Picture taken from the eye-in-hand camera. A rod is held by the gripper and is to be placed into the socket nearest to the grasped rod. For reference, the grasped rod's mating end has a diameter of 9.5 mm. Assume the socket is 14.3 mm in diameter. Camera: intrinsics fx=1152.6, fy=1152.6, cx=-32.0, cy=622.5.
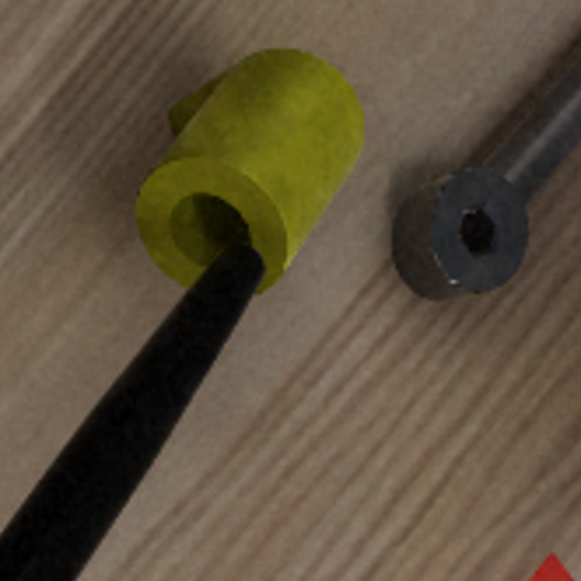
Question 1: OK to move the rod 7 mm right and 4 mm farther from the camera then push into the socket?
No. That move goes the wrong way. Tilt the rod's rear end 5° farther from the camera, pivoting on its leading end. Move the rod 7 mm left and 4 mm farther from the camera. Then guide it straight in.
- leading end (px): (245, 260)
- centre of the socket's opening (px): (209, 232)
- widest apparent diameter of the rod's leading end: 49 px
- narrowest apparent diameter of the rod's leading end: 41 px
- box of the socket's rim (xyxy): [169, 193, 250, 270]
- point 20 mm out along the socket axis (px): (153, 311)
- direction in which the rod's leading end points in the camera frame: [0.50, -0.71, 0.50]
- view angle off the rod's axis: 38°
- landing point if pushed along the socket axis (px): (258, 240)
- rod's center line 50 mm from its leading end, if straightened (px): (91, 482)
